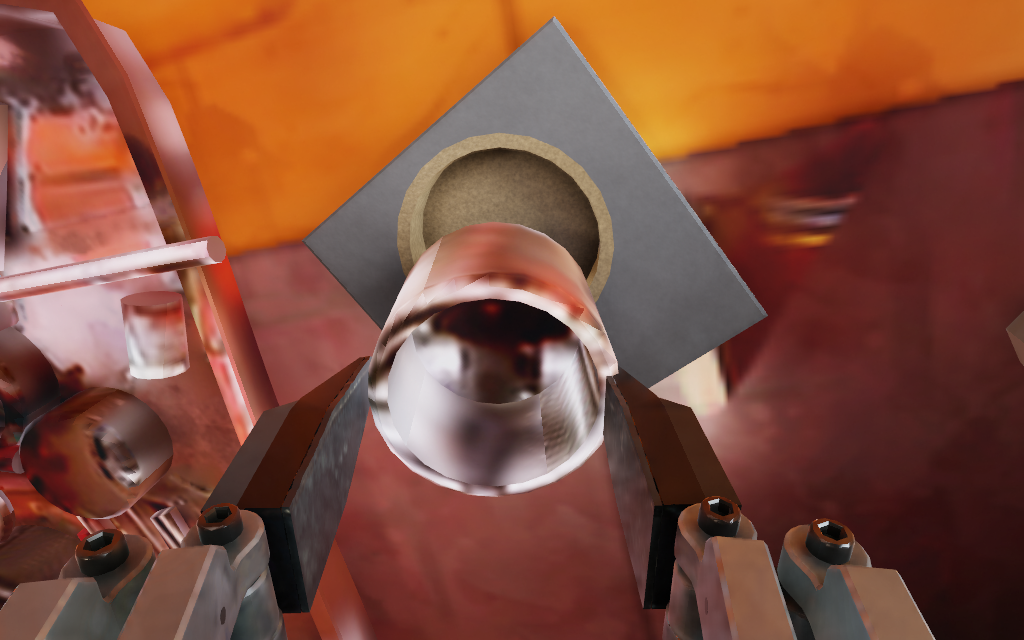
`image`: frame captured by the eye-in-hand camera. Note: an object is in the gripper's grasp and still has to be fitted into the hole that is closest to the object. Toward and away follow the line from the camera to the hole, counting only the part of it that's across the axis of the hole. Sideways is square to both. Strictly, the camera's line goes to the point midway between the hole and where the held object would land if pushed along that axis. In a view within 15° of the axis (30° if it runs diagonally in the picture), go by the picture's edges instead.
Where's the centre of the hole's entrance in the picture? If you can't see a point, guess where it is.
(503, 246)
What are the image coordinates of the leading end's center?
(496, 316)
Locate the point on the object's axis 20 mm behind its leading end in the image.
(496, 346)
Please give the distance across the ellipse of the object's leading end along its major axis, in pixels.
193
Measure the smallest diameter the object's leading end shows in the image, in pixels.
178
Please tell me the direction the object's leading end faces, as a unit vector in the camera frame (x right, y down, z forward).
[-0.02, -0.38, 0.93]
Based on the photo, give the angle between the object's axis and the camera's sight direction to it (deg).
22
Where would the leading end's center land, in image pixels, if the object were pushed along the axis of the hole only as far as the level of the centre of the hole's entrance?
(503, 301)
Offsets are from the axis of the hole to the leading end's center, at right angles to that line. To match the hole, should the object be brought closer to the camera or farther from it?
Closer
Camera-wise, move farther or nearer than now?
Nearer
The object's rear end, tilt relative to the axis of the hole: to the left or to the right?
Right
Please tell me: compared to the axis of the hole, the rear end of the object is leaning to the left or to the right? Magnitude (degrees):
8° right
